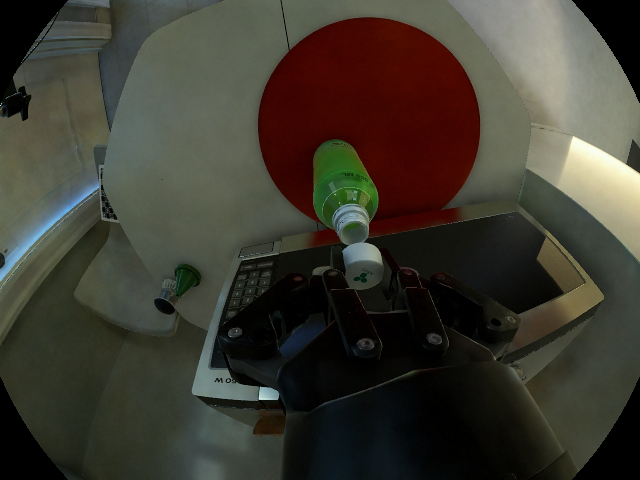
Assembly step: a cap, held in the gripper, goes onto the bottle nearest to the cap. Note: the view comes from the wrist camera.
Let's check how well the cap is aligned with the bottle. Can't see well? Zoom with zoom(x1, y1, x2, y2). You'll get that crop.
zoom(310, 170, 420, 280)
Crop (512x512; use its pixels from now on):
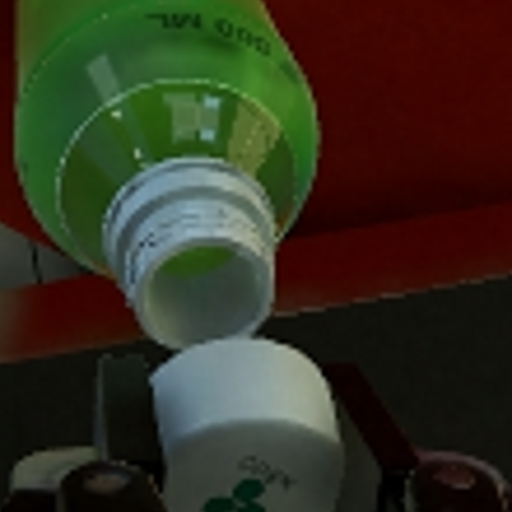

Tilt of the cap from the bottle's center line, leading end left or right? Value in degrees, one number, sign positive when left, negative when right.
-2

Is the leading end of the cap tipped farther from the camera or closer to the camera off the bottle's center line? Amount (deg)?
Closer, 2 deg
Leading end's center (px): [232, 409]
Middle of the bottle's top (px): [204, 297]
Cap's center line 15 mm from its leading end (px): [243, 481]
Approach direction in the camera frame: [-0.02, -0.59, 0.81]
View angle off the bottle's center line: 36 deg
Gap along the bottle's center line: 30 mm
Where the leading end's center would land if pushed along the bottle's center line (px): [206, 297]
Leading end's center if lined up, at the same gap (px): [230, 410]
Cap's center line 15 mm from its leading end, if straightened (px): [247, 478]
